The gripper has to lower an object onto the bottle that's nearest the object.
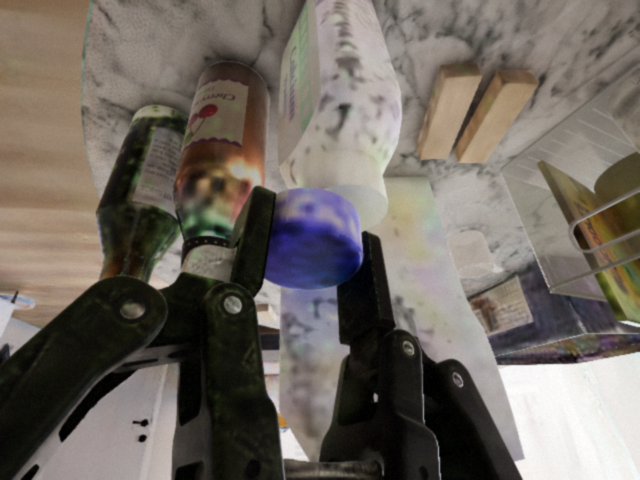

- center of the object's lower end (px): (307, 225)
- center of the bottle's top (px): (343, 213)
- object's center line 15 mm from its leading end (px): (305, 258)
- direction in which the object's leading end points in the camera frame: [0.02, -0.80, 0.61]
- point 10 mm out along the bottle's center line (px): (345, 234)
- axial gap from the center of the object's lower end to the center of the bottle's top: 8.7 mm
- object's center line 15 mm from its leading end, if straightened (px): (308, 261)
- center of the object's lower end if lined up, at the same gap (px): (345, 231)
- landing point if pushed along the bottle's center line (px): (306, 206)

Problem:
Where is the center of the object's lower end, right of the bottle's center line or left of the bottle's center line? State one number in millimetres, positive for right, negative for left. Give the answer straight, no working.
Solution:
-14.4

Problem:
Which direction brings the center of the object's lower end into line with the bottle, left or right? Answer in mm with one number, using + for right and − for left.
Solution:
+14.4

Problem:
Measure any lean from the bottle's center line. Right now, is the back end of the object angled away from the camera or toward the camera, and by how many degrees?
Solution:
Toward the camera, 7.1 degrees

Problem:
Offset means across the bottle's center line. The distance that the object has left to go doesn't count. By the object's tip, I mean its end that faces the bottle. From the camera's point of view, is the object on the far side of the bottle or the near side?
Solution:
The near side

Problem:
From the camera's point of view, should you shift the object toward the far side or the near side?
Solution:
The far side
